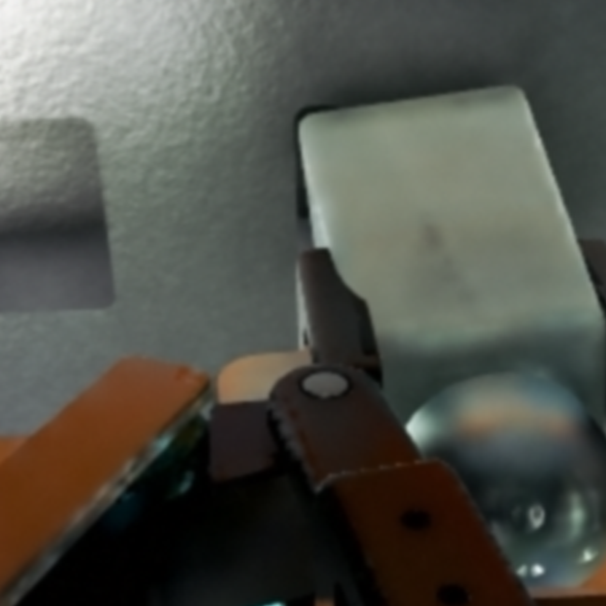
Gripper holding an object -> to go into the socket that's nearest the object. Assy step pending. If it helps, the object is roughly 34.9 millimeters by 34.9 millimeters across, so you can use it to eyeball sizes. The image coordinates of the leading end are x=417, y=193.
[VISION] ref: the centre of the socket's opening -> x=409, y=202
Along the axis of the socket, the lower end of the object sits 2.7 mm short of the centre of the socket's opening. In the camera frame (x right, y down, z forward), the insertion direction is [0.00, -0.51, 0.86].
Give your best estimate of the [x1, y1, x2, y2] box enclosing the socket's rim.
[293, 95, 531, 300]
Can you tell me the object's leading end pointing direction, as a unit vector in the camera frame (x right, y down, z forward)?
[-0.02, -0.50, 0.86]
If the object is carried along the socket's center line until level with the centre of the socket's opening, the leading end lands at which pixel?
x=414, y=185
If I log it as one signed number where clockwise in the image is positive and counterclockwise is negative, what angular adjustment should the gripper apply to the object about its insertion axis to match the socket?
5°
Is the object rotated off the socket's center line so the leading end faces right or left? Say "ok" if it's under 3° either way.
ok
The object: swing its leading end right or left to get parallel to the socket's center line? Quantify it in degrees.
right, 1°
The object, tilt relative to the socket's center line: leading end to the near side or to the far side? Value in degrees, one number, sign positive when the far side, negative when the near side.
0
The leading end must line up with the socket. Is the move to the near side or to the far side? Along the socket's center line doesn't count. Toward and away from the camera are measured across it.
far side
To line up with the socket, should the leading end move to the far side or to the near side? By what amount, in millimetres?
far side, 3.0 mm
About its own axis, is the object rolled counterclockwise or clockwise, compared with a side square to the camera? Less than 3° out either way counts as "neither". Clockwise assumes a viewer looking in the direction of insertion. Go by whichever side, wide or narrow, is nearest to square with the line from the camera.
clockwise
